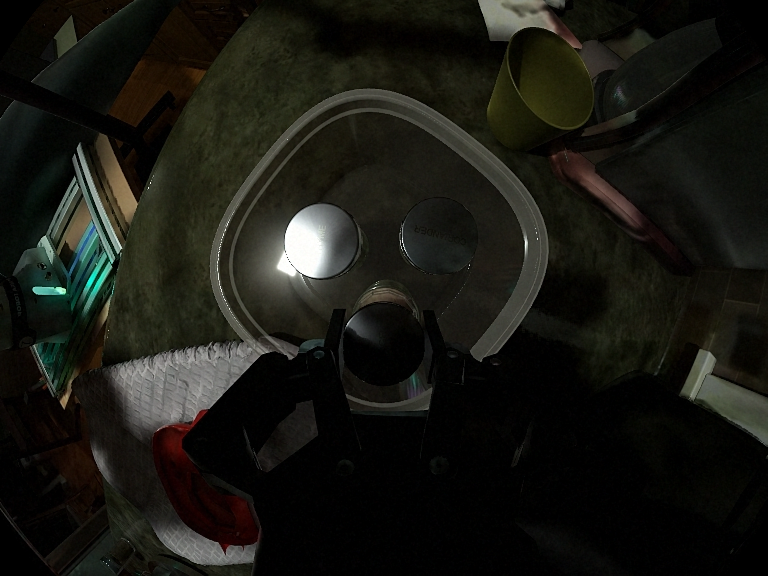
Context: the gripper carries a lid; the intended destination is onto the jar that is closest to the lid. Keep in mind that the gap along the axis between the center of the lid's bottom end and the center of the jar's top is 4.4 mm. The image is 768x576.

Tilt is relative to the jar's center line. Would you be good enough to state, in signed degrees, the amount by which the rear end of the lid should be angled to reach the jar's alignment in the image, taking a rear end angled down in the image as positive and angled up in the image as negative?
+7°

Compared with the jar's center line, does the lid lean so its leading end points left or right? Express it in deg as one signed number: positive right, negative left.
-1

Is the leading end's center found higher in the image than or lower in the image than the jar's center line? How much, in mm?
9 mm lower

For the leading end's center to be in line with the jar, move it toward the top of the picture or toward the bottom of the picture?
up
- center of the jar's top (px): [385, 324]
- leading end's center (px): [383, 341]
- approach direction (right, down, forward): [0.03, -0.08, 1.00]
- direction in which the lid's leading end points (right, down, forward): [0.01, 0.04, 1.00]
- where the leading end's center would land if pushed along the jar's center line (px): [383, 339]
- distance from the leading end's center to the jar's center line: 9 mm
